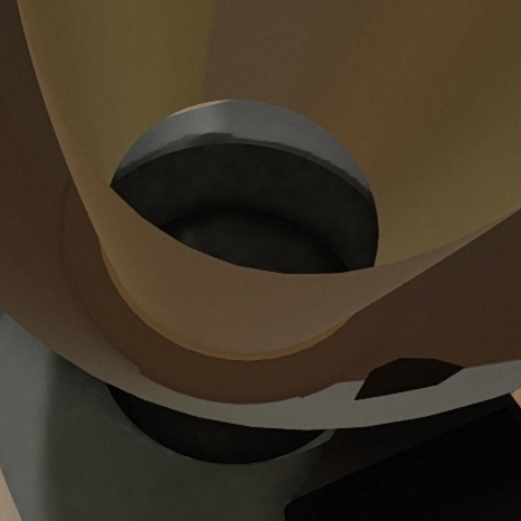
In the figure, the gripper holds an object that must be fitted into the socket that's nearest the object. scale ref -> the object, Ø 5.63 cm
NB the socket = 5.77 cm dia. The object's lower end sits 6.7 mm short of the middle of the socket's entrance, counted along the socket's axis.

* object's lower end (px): (247, 206)
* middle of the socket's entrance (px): (235, 265)
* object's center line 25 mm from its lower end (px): (289, 87)
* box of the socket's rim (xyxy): [56, 144, 410, 463]
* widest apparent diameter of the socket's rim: 356 px
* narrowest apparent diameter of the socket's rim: 318 px
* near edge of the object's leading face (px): (230, 404)
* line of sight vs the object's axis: 27.5°
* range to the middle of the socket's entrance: 5.6 cm
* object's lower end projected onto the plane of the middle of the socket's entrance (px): (245, 233)
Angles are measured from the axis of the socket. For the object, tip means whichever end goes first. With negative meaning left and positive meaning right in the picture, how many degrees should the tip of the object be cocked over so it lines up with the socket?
5.2°
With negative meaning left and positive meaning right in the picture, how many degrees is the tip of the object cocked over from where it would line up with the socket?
-5.2°
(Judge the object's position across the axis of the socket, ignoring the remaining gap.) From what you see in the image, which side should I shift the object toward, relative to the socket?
The left
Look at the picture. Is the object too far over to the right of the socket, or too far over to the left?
right
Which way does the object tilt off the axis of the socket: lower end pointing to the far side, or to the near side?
far side
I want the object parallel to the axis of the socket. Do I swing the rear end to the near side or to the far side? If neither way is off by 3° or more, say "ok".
far side
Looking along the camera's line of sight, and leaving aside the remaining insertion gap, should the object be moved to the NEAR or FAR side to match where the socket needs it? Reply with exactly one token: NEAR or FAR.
NEAR
